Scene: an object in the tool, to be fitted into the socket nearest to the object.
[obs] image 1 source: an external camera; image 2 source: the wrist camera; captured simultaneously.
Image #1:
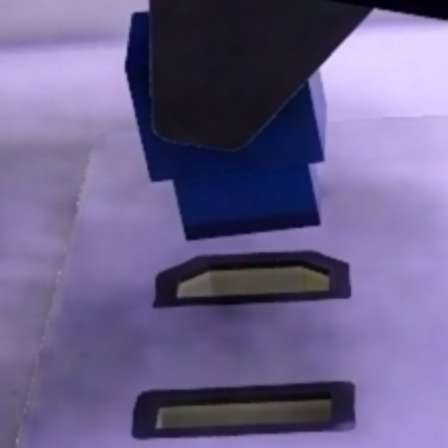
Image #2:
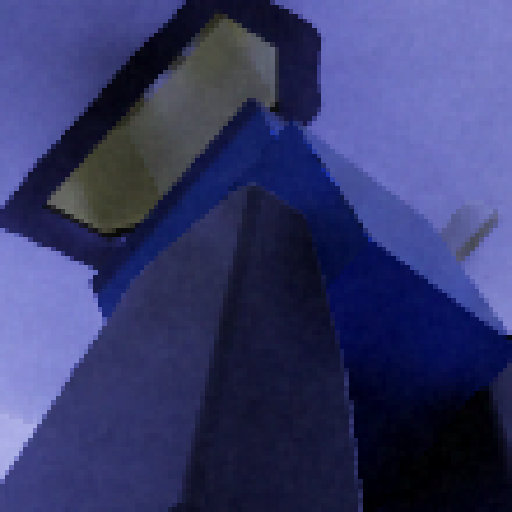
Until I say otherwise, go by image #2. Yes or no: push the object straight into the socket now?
No. Tilt the object's tail end 15° away from the camera, pivoting on its leading end. Then guide it straight in.
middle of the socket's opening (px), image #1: (253, 277)
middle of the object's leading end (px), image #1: (254, 213)
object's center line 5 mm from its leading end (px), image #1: (247, 180)
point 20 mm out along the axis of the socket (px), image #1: (241, 123)
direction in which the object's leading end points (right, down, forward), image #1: [0.18, 0.85, 0.49]
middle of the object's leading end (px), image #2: (213, 220)
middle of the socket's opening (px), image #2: (179, 139)
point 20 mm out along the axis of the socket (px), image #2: (284, 328)
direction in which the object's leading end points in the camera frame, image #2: [-0.28, -0.35, 0.89]
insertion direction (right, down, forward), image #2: [-0.38, -0.54, 0.75]
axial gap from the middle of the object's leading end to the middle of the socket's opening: 8.3 mm
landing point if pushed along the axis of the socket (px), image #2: (173, 146)
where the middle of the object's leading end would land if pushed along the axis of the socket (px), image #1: (259, 277)

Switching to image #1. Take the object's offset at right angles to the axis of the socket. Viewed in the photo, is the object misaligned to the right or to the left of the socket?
Right

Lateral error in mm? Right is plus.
0.7 mm
